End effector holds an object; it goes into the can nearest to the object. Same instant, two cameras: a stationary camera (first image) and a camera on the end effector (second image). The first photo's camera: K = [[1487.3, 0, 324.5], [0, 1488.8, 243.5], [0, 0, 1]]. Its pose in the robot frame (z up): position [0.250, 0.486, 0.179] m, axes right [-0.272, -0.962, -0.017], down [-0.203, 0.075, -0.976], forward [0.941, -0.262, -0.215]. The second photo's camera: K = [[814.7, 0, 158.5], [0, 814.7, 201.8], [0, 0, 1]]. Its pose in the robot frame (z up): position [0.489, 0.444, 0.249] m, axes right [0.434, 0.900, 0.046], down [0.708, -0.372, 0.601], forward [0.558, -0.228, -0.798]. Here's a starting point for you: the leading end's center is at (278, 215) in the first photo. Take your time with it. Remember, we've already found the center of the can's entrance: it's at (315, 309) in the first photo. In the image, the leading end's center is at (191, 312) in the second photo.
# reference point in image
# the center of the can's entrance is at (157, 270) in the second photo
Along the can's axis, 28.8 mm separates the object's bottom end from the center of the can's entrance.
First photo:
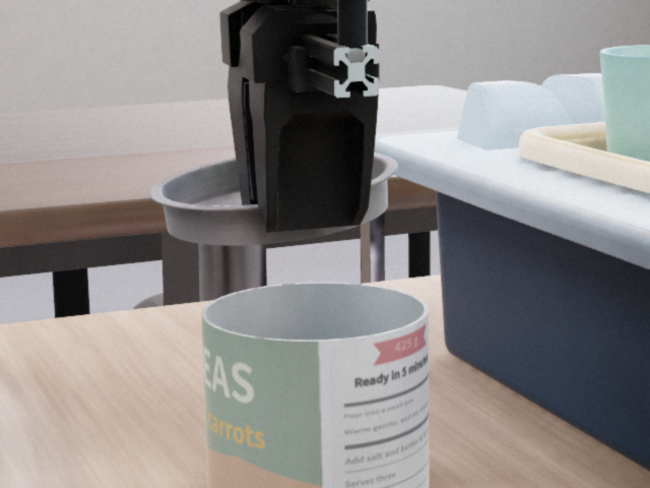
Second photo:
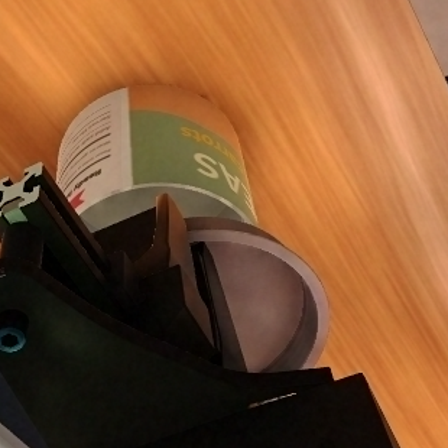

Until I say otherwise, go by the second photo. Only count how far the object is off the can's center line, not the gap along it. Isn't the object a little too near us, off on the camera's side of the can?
Yes
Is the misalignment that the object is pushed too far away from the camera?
No
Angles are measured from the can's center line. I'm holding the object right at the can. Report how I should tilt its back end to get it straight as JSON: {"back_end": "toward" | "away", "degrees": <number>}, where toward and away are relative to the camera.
{"back_end": "away", "degrees": 3}
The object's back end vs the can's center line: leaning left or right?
right
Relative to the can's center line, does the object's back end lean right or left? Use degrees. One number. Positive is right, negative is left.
5
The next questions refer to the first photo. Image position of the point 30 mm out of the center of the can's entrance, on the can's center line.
(313, 203)
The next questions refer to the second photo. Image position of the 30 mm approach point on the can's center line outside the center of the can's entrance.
(162, 347)
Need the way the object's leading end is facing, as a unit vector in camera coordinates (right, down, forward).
[-0.12, -0.55, 0.82]
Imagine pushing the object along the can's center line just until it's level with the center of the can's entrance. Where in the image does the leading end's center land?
(183, 240)
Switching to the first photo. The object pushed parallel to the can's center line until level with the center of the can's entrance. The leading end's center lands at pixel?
(280, 319)
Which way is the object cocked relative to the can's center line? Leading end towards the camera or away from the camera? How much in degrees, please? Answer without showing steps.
away, 2 deg
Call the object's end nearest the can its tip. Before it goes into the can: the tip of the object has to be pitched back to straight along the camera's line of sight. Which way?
Toward the lens
